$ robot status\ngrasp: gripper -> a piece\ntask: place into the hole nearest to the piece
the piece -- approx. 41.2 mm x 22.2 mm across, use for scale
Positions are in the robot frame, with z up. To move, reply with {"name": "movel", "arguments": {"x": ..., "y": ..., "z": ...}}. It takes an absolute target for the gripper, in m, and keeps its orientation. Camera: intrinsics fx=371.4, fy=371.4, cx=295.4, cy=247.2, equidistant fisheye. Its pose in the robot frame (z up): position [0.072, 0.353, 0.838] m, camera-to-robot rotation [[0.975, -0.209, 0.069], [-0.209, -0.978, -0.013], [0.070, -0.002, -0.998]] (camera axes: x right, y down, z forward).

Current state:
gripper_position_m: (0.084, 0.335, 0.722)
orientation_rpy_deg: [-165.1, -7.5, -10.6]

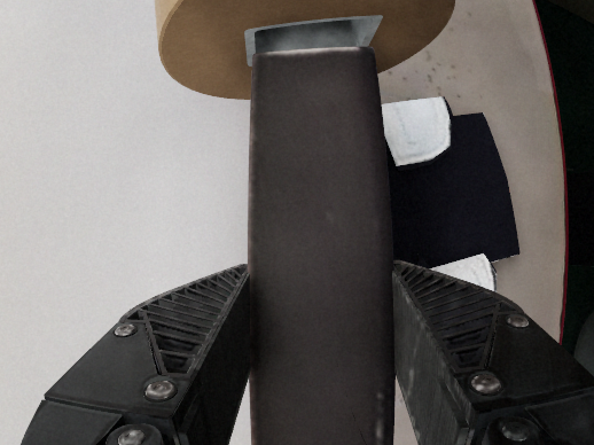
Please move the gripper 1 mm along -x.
{"name": "movel", "arguments": {"x": 0.083, "y": 0.335, "z": 0.722}}
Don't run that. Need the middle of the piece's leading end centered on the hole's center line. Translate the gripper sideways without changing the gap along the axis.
{"name": "movel", "arguments": {"x": 0.086, "y": 0.335, "z": 0.722}}
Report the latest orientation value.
[-165.1, -7.5, -10.6]
